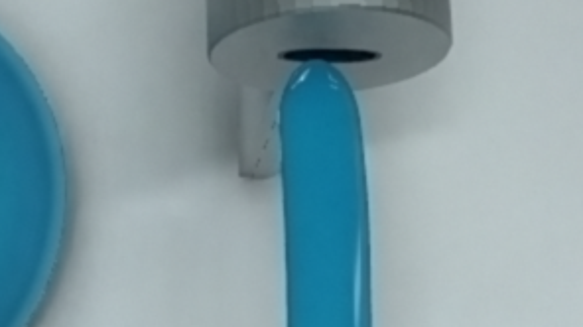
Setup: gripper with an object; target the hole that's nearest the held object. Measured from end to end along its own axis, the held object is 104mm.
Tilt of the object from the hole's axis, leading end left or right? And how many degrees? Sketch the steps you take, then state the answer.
Leading end at x=316, y=62
30 mm back along its center line: x=326, y=266
If it were straight, that would be at x=326, y=267
The difference has a component of 0.1 px left
At about 7.2 px/mm, that's 0.1 / 7.2 = 0.0 mm
Its rear end leans asin(0.0 / 30) = 0° that way
=> 0°

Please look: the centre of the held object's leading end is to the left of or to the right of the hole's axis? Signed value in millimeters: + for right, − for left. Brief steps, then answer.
Leading end at x=316, y=62, hole at x=329, y=55
Gap along the axis ≈ 2.5 mm
Pushed straight in, it lands at x=315, y=45
Its miss has a component of 13.6 px left
Scale that way ≈ 6.86 px/mm
Offset = 13.6 / 6.86 = 2.0 mm
=> -2.0

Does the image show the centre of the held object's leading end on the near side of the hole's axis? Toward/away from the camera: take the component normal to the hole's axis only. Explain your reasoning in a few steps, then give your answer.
Leading end at x=316, y=62, hole at x=329, y=55
Gap along the axis ≈ 2.5 mm
Pushed straight in, it lands at x=315, y=45
Its miss has a component of 11.3 px to the near side
Scale that way ≈ 2.37 px/mm
Offset = 11.3 / 2.37 = 4.8 mm
=> Yes

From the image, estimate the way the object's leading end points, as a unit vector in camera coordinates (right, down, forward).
[-0.04, -0.98, 0.20]

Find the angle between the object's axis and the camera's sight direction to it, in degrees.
69

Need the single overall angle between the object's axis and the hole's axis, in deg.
2

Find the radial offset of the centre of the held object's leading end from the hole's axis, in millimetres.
5.2
